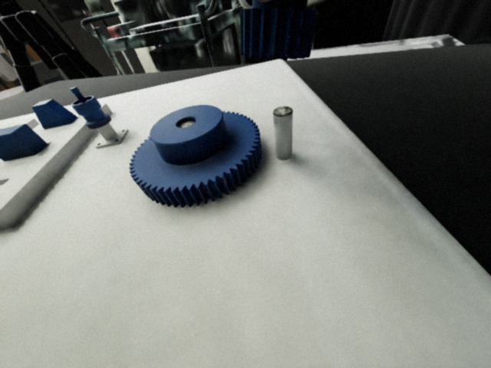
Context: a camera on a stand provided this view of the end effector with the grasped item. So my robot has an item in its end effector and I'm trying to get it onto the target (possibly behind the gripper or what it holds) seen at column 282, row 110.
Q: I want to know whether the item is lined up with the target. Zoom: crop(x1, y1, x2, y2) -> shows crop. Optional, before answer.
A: crop(160, 0, 350, 190)
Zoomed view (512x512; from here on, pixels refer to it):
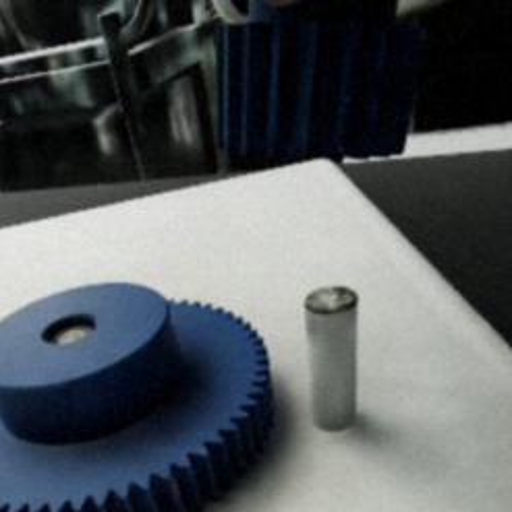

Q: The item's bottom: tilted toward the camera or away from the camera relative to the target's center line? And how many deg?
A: 8° toward

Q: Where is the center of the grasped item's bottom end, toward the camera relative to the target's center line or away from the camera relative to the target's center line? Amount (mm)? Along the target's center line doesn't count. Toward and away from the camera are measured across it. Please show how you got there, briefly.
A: Bottom at (309, 148), target at (330, 297)
Gap along the axis ≈ 18.9 mm
Pushed straight on, it lands at (316, 300)
Its miss has a component of 1.2 px toward the camera
Scale that way ≈ 3.28 px/mm
Offset = 1.2 / 3.28 = 0.4 mm
Answer: 0.4 mm toward

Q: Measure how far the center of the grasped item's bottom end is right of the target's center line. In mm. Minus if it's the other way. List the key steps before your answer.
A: Bottom at (309, 148), target at (330, 297)
Gap along the axis ≈ 18.9 mm
Pushed straight on, it lands at (316, 300)
Its miss has a component of 14.5 px left
Scale that way ≈ 7.12 px/mm
Offset = 14.5 / 7.12 = 2.0 mm
Answer: -2.0

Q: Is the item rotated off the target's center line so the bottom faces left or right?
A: left

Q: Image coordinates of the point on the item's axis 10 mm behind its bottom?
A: (319, 34)

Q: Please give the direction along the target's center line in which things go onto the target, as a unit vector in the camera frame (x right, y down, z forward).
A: [0.16, 0.68, 0.71]

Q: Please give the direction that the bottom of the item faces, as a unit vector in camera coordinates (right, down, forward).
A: [-0.01, 0.77, 0.64]

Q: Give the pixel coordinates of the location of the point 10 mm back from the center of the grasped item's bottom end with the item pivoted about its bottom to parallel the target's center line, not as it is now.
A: (303, 36)
